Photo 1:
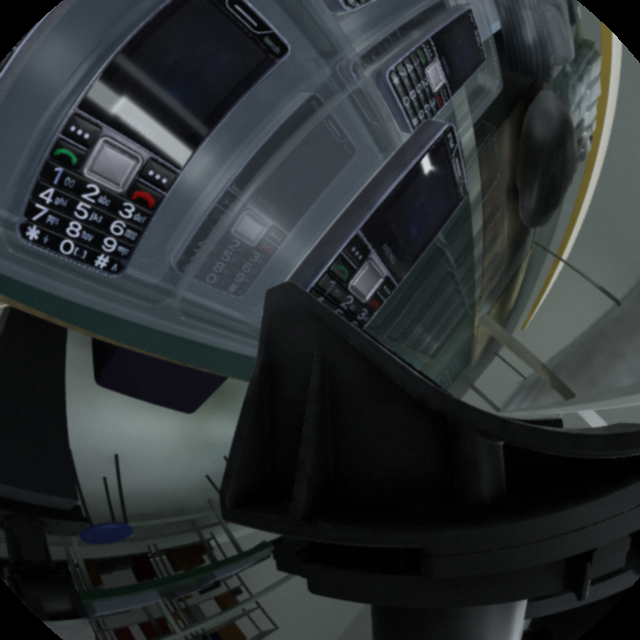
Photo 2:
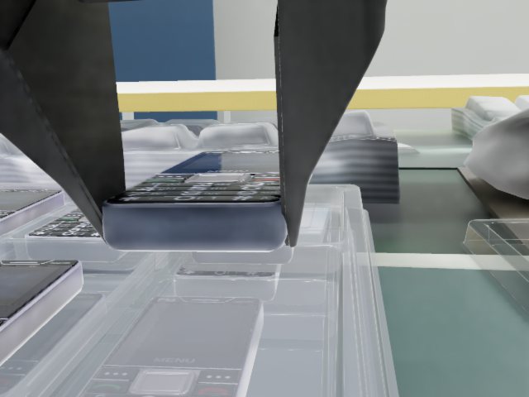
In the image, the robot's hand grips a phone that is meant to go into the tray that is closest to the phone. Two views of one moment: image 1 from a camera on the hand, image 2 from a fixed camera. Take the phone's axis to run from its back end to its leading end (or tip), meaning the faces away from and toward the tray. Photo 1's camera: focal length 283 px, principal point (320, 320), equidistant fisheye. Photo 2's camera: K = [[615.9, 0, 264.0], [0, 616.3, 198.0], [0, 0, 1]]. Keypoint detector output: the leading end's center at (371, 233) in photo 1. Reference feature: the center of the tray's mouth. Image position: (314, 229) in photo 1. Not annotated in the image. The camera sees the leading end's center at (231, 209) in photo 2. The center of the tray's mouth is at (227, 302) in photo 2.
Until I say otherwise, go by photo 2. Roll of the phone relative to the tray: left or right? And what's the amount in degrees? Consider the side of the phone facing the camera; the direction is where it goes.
1° left
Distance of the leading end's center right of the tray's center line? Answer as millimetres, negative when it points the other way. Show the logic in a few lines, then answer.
Leading end at (231, 209), tray at (227, 302)
Gap along the axis ≈ 30.3 mm
Pushed straight in, it lands at (234, 289)
Its miss has a component of 8.1 px right
Scale that way ≈ 2.78 px/mm
Offset = 8.1 / 2.78 = 2.9 mm
Answer: 2.9
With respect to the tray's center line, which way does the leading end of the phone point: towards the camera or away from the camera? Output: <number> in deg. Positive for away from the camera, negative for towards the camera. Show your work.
If it were straight, the phone would be seen about 77° from end-on
It's seen about 78° from end-on
Its back end leans 78 - 77 = 1° away from the camera, so its leading end points towards the camera
Answer: -1
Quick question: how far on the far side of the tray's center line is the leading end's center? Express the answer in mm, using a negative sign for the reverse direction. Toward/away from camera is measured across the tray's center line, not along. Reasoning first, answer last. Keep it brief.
Photo 2: leading end at (231, 209), tray at (227, 302)
Photo 1: leading end at (371, 233), tray at (314, 229)
Let g be the gap along the axis, d the offset away from photo 2's camera, and s the offset to the right in photo 2
s ≈ 2.9 mm
In photo 2 it looks 32.8 mm out along the axis: 0.93 g + 0.37 d = 32.8
In photo 1 it looks -12.6 mm across the axis (down is positive): -1.0 d - 0.04 s = -12.6
Solving: g = 30.3 mm, d = 12.5 mm
Answer: 12.5
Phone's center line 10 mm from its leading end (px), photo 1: (387, 242)
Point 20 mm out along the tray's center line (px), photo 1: (338, 245)
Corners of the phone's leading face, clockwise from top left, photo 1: (425, 115), (446, 185), (319, 344), (255, 315)
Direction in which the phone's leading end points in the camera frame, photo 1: [-0.59, -0.56, 0.58]
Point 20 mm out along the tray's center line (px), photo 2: (224, 247)
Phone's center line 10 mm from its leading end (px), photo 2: (230, 182)
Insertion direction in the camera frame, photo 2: [0.02, 0.98, 0.21]
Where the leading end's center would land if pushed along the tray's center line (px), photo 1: (330, 211)
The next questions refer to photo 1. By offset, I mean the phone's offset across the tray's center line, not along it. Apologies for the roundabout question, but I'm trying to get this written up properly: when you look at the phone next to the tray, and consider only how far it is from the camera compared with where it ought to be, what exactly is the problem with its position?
It's too far from the camera
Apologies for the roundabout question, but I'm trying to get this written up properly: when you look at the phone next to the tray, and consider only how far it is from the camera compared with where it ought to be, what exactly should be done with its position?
Move it closer to the camera
